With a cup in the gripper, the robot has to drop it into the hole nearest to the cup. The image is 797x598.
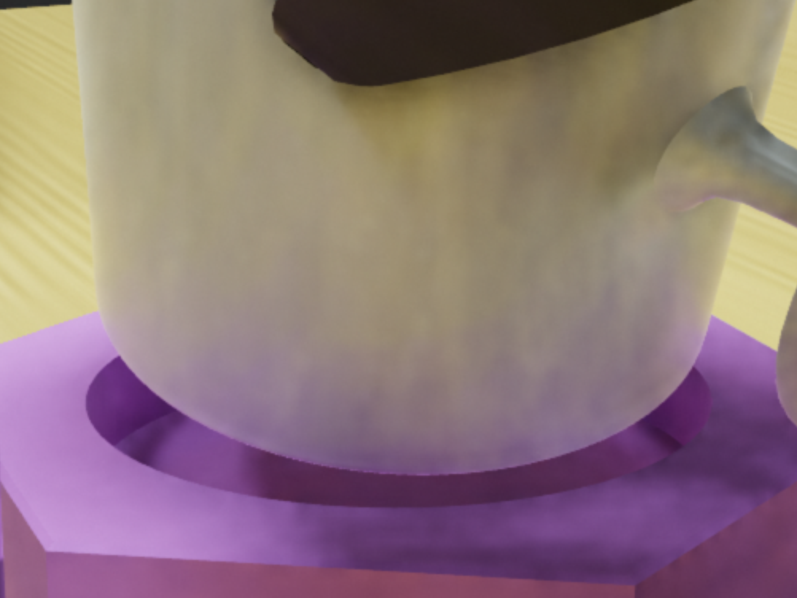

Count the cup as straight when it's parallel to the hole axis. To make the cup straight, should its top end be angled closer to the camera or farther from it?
It should be angled farther from the camera.

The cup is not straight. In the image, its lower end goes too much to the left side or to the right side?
left

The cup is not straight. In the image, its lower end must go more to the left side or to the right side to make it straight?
right
